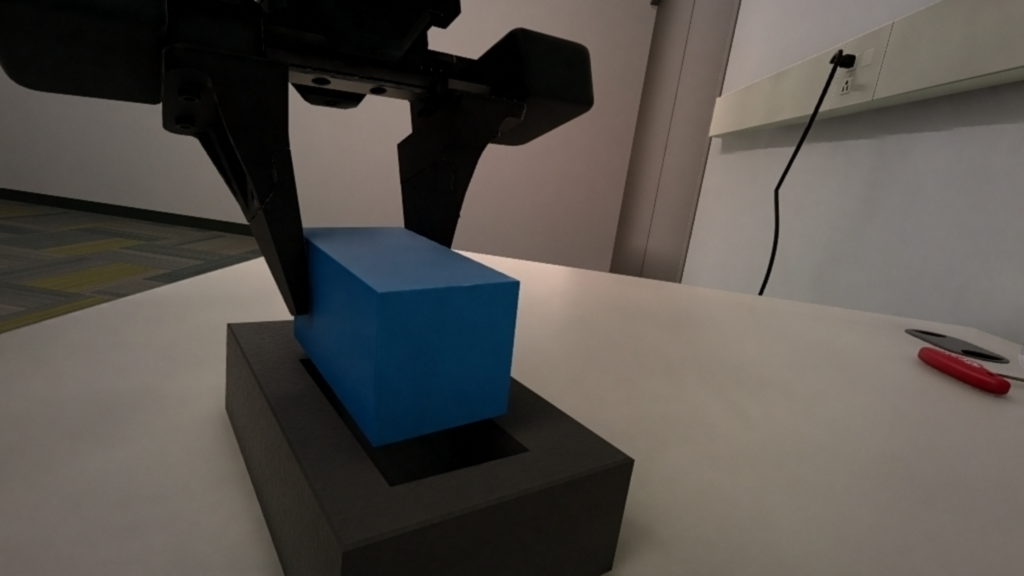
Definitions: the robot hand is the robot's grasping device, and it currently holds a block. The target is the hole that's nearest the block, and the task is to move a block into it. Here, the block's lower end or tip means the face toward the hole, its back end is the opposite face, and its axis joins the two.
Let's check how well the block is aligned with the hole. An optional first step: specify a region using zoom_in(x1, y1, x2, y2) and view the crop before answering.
zoom_in(170, 66, 680, 576)
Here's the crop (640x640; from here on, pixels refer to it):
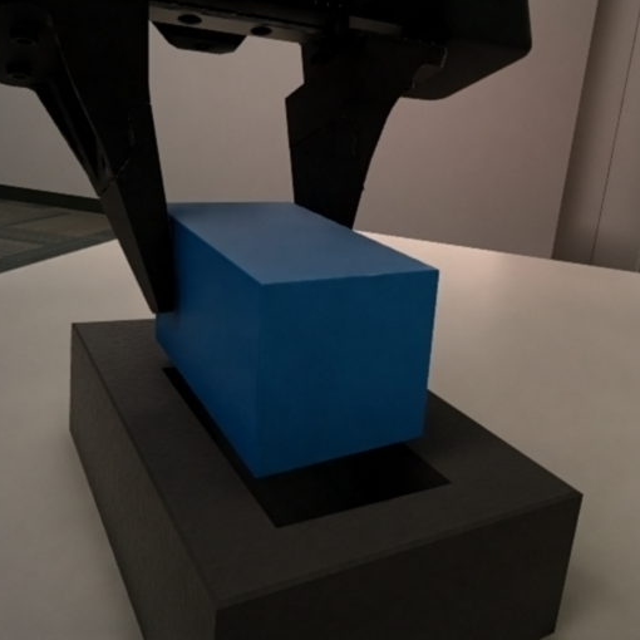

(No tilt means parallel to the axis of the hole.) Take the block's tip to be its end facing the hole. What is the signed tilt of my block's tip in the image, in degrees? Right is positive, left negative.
3°

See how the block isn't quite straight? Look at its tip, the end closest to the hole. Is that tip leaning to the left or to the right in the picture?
Right

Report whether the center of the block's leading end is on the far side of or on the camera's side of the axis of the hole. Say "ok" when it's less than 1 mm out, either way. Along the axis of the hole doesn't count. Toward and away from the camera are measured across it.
far side

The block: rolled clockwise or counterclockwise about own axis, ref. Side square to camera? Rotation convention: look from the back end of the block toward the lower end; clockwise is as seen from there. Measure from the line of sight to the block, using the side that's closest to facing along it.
counterclockwise

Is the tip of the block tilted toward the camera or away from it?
away

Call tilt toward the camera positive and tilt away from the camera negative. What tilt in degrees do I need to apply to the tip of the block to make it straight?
+2°
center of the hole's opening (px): (289, 419)
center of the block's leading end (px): (273, 382)
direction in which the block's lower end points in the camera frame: [-0.10, 0.96, 0.27]
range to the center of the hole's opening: 17.5 cm
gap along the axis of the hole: 6.0 mm
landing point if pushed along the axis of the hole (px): (271, 403)
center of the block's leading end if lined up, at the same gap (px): (291, 396)
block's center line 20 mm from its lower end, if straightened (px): (280, 308)
